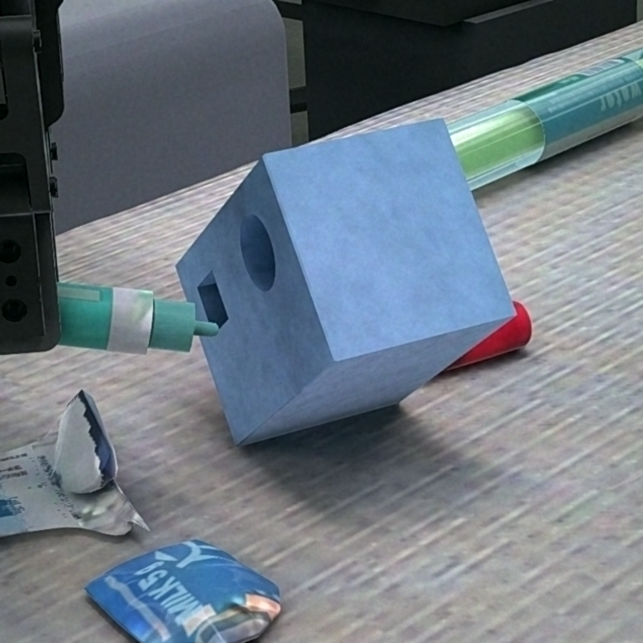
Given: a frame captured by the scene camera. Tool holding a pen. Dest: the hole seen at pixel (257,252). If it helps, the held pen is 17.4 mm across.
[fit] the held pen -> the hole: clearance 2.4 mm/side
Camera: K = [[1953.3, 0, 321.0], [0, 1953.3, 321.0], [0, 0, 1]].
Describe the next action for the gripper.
Swing the pen's back end 19° toward the bottom of the picture and 14° toward the viewer, pivoting on its leading end. Move the pen 18.4 mm toward the top of the picture and 4.1 mm away from the viewer. Then slide it straight in.

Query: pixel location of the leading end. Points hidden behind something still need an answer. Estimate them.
(219, 330)

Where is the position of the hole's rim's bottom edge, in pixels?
(266, 291)

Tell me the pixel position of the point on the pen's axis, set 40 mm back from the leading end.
(71, 315)

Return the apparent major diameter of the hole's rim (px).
80 px

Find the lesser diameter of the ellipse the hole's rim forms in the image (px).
31 px

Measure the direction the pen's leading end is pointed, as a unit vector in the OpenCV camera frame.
[0.98, 0.11, 0.19]

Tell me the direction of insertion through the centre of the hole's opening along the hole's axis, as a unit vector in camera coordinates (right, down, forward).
[0.88, -0.22, 0.41]

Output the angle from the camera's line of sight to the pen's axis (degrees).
82°

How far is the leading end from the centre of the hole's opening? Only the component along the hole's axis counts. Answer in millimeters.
18.0 mm

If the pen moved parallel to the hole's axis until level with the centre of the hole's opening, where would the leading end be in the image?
(278, 316)

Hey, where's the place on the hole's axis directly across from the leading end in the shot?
(198, 266)
